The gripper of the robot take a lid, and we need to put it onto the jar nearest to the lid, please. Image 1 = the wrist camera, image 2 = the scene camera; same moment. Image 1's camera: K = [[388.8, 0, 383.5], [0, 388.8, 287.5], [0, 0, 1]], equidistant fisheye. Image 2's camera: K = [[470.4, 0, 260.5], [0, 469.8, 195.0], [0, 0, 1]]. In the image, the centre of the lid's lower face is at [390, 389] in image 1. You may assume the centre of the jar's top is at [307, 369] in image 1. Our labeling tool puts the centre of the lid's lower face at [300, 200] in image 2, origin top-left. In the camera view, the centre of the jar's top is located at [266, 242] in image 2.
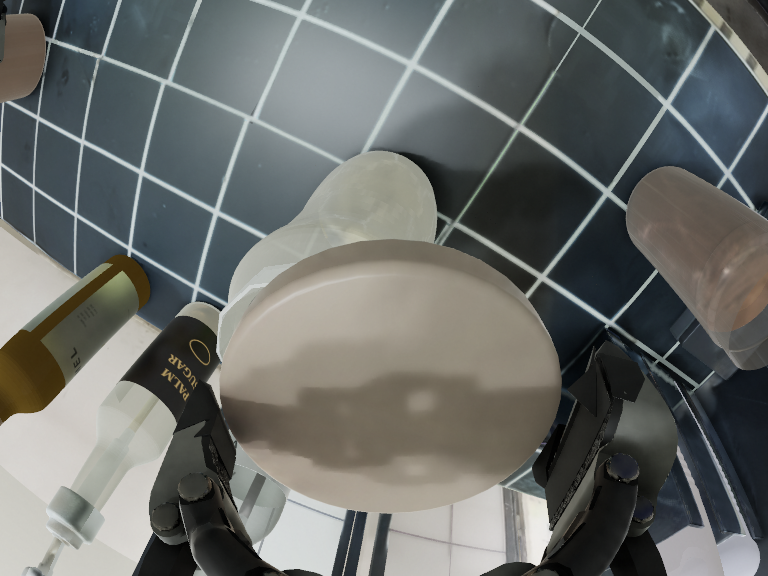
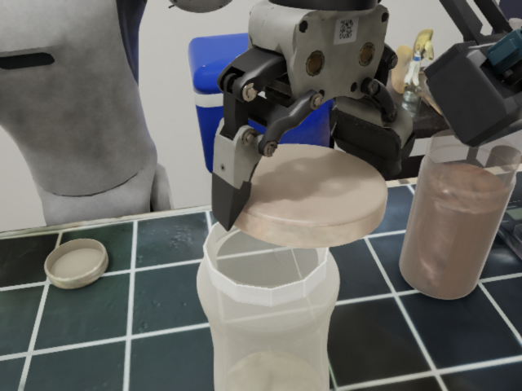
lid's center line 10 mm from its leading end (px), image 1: [390, 410]
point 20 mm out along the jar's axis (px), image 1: [291, 407]
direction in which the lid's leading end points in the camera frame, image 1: [0.01, -0.45, 0.89]
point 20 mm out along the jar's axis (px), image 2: [265, 217]
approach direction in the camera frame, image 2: [0.03, 0.80, 0.60]
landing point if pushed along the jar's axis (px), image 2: [299, 215]
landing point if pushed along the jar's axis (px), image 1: [394, 365]
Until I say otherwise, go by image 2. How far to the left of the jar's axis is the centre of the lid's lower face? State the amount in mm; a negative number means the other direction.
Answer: -21.5
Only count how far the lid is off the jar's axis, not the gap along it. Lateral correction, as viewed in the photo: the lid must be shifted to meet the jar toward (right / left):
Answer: Left
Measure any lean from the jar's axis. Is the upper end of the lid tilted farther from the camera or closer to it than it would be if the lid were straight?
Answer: farther
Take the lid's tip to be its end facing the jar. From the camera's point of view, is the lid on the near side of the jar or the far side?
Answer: The far side.
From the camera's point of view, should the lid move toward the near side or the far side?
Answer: Toward the near side.
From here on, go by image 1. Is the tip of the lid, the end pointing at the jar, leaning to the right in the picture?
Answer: No
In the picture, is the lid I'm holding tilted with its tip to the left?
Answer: Yes
